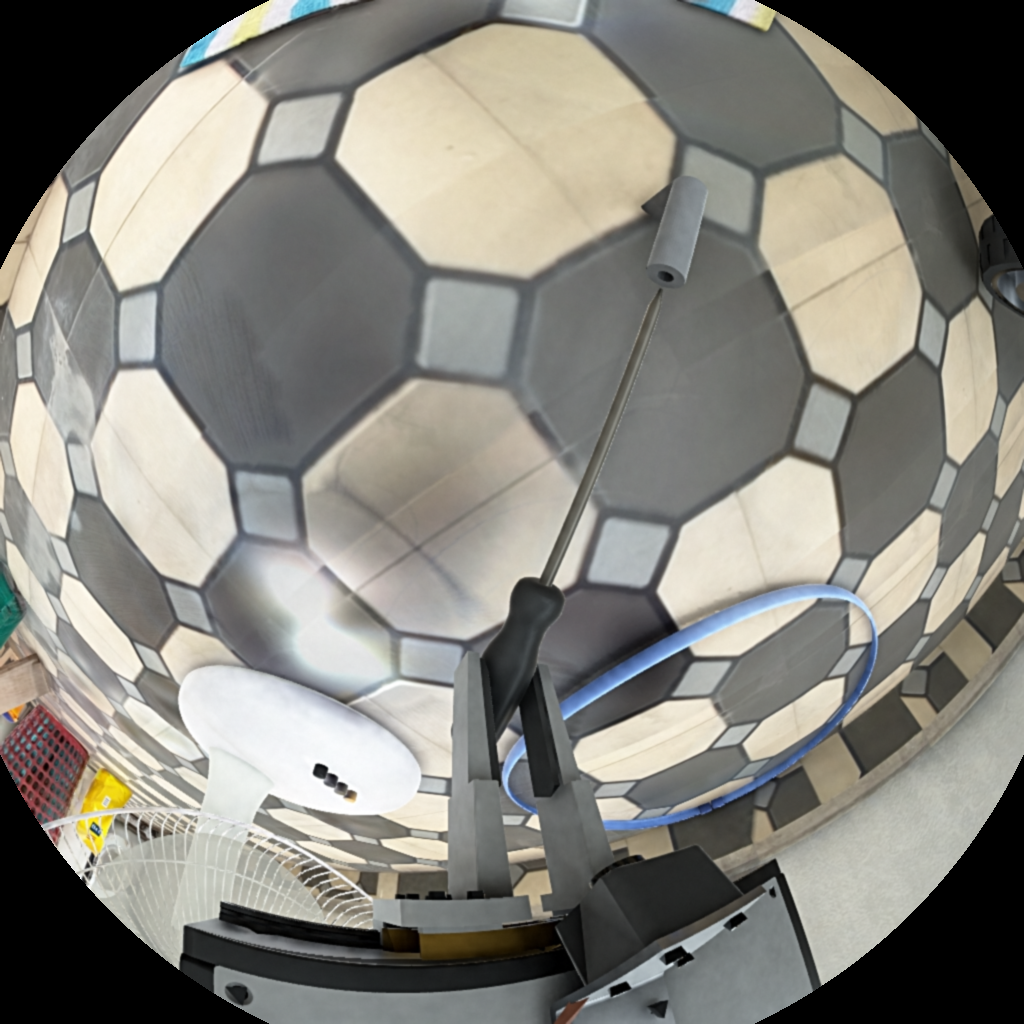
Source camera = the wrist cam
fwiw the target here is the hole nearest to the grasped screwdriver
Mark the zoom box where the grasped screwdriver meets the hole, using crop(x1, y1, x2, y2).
crop(600, 250, 720, 370)
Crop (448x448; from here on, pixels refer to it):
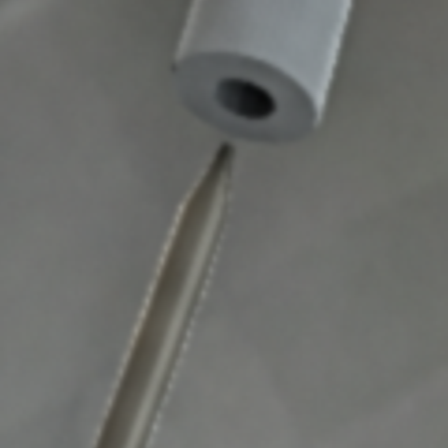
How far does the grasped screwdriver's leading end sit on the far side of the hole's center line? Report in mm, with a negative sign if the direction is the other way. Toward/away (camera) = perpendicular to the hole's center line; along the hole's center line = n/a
5.2
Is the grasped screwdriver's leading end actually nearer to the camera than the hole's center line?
No
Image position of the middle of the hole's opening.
(244, 98)
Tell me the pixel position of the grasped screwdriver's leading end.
(227, 147)
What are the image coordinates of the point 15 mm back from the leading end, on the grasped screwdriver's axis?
(181, 279)
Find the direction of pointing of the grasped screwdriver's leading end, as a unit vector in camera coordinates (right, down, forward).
[0.37, -0.92, -0.12]
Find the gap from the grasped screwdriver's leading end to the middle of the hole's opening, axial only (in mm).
2.4
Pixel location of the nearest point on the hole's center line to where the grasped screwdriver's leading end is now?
(237, 118)
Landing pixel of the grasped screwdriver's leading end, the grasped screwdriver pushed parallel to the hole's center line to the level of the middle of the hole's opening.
(233, 127)
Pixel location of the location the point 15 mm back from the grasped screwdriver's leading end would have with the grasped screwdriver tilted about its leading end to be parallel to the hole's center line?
(186, 279)
